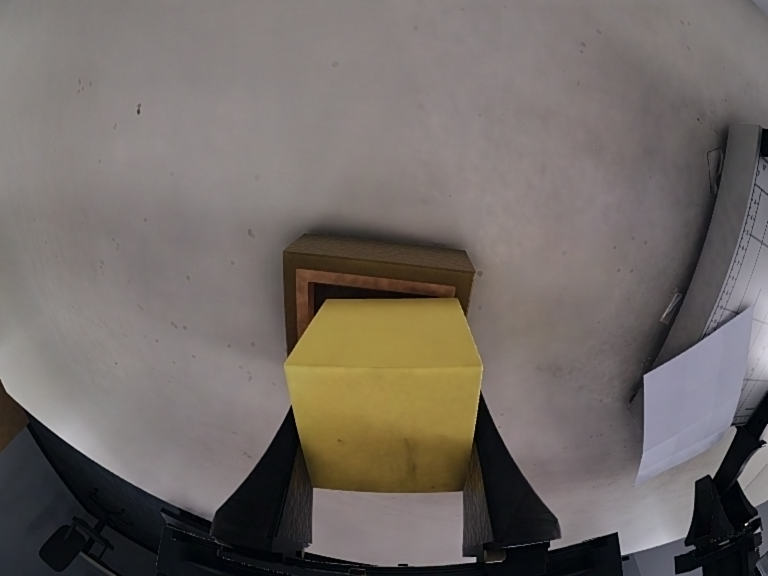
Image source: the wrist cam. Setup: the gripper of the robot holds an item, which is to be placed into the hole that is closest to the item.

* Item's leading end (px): (392, 356)
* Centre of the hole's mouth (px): (369, 345)
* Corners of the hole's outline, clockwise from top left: (307, 281), (441, 296), (422, 398), (310, 384)
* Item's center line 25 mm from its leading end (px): (390, 386)
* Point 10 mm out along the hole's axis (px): (366, 357)
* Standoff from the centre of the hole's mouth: 3 mm
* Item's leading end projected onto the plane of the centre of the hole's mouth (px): (393, 352)
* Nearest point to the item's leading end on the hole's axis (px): (368, 349)
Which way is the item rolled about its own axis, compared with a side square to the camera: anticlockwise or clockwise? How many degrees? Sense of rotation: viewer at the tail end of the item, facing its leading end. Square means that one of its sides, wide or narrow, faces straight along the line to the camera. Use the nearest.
Anticlockwise, 6 deg
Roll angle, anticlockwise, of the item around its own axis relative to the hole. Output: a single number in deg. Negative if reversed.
7
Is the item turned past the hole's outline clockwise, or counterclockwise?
counterclockwise
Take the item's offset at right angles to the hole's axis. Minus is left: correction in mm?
-12 mm
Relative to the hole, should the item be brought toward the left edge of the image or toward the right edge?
It should be brought toward the left edge.
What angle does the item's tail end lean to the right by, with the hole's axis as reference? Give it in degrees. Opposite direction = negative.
0
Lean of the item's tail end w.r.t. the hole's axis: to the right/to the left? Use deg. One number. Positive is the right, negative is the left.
0
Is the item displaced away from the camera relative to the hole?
Yes
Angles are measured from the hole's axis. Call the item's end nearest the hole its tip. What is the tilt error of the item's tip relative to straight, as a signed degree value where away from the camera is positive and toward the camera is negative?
+5°
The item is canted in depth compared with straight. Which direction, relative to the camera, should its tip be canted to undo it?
Toward the camera
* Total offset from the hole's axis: 12 mm
